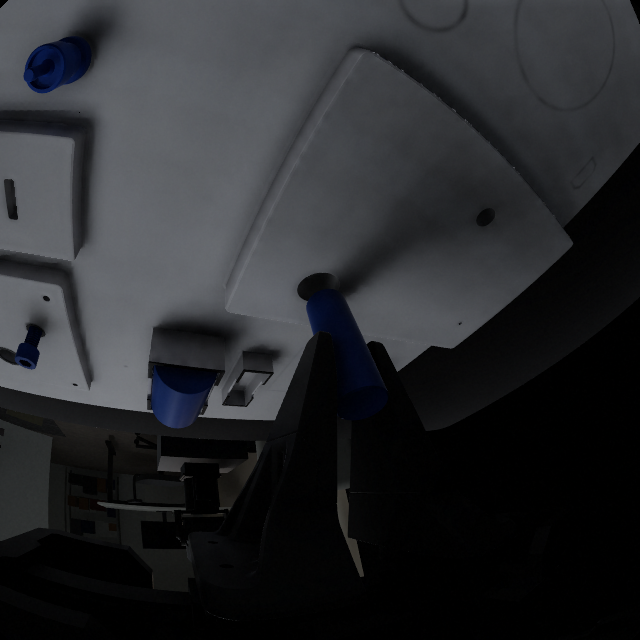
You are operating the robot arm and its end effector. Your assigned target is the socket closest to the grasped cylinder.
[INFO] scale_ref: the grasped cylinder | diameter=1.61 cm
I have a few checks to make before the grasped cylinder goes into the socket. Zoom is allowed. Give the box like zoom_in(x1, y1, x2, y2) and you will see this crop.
zoom_in(230, 230, 470, 470)
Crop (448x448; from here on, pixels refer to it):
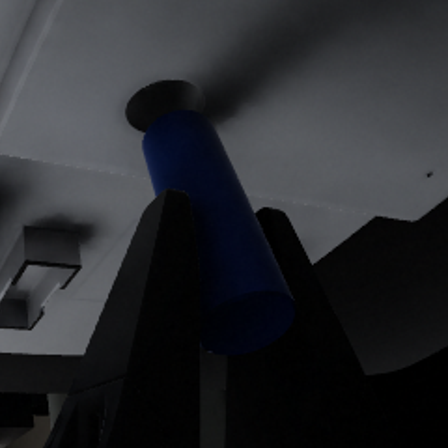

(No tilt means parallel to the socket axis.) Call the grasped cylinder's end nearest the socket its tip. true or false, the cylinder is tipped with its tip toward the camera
false

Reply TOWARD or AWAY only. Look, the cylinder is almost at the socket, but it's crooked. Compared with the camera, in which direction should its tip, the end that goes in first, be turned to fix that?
TOWARD

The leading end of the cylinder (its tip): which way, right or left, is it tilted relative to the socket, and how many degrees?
Left, 4°

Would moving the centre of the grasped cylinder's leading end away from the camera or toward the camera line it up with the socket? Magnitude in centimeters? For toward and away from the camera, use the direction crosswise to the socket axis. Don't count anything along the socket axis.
Toward, 0.57 cm

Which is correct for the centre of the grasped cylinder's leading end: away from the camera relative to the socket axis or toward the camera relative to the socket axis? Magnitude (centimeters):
Away, 0.57 cm

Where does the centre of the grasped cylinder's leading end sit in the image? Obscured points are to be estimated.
(179, 140)

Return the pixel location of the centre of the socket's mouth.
(165, 108)

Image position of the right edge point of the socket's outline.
(204, 99)

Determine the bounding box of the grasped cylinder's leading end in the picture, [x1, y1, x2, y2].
[141, 108, 215, 170]

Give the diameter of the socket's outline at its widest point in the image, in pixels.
79 px

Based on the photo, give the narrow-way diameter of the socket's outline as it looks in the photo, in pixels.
51 px

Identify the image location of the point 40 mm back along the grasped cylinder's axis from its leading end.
(231, 281)

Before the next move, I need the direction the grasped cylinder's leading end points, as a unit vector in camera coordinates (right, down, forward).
[-0.20, -0.61, 0.77]

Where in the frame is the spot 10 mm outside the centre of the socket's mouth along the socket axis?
(174, 145)

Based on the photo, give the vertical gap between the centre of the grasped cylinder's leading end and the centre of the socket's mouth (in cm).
0.48 cm

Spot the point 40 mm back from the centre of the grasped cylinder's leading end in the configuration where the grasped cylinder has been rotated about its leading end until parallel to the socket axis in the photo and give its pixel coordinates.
(222, 314)

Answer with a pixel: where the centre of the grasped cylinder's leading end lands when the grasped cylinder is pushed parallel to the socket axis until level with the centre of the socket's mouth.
(174, 123)

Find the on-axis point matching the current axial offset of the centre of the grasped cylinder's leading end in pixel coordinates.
(169, 125)
